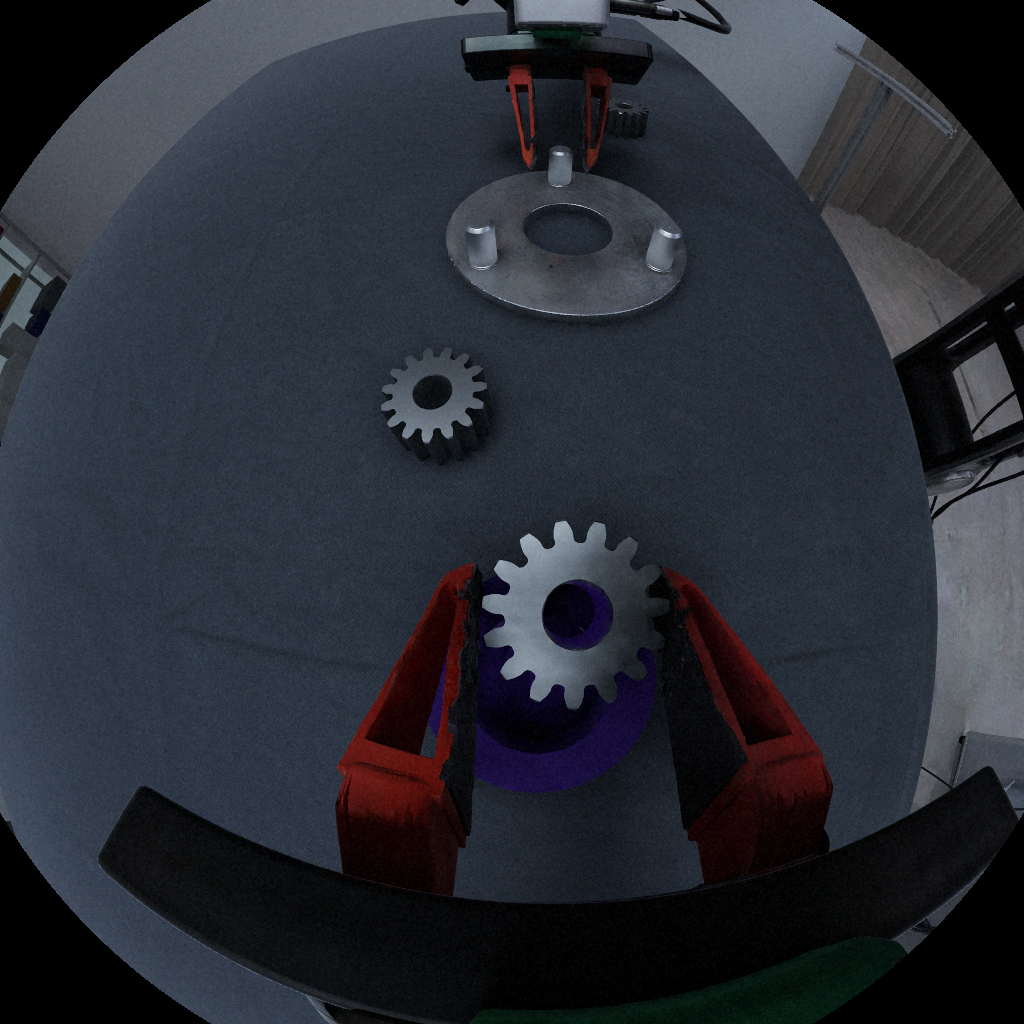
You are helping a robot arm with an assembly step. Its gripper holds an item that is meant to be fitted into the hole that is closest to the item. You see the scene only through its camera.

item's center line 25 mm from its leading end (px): (577, 615)
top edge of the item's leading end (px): (566, 535)
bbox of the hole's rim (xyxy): [466, 616, 611, 753]
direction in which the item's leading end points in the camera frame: [0.05, 0.20, 0.98]

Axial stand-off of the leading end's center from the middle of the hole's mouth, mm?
Unclear from nearly end-on: probably 4 to 17 mm. A side view would help.
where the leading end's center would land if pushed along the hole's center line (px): (565, 610)

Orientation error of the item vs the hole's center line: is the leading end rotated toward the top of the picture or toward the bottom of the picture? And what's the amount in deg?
up, 1°

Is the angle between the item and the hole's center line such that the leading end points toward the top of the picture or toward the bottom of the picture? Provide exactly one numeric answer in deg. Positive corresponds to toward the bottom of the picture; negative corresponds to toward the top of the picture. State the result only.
-1

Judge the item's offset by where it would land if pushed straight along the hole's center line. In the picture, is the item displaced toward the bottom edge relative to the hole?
No

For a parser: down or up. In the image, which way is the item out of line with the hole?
up
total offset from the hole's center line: 24 mm
